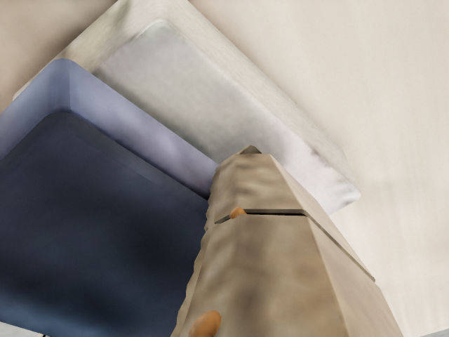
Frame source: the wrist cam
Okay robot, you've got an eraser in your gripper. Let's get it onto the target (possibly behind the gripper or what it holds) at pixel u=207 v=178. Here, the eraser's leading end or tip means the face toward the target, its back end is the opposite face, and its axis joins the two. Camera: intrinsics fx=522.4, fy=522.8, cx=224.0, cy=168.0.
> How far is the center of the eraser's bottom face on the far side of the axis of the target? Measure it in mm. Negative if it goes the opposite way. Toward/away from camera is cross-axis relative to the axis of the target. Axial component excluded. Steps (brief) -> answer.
Leading end at [167, 228], target at [207, 178]
Gap along the axis ≈ 10.8 mm
Pushed straight on, it lands at [164, 201]
Its miss has a component of 17.3 px farther from the camera
Scale that way ≈ 1.89 px/mm
Offset = 17.3 / 1.89 = 9.2 mm
=> 9.2
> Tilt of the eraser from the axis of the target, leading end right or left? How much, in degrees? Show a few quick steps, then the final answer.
Leading end at [167, 228]
20 mm back along its center line: [177, 279]
If it were straight, that would be at [172, 284]
The difference has a component of 5.3 px right
At about 3.41 px/mm, that's 5.3 / 3.41 = 1.6 mm
Its back end leans asin(1.6 / 20) = 5° that way, so its leading end points left
=> Left, 5 deg
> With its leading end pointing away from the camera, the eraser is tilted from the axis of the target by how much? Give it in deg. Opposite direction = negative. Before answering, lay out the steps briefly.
Leading end at [167, 228]
20 mm back along its center line: [177, 279]
If it were straight, that would be at [172, 284]
The difference has a component of 3.4 px closer to the camera
At about 1.67 px/mm, that's 3.4 / 1.67 = 2.0 mm
Its back end leans asin(2.0 / 20) = 6° that way, so its leading end points farther from the camera
=> 6
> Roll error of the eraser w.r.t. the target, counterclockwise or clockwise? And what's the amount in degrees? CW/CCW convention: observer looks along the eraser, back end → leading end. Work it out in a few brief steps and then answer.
Across its leading end, its midline runs from [105, 276] to [235, 174]
Matched to the target, that would run from [104, 276] to [236, 174]
So it's rolled about 1° counterclockwise
=> Counterclockwise, 1 deg
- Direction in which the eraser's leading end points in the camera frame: [-0.23, -0.67, 0.71]
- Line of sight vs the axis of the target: 51 deg
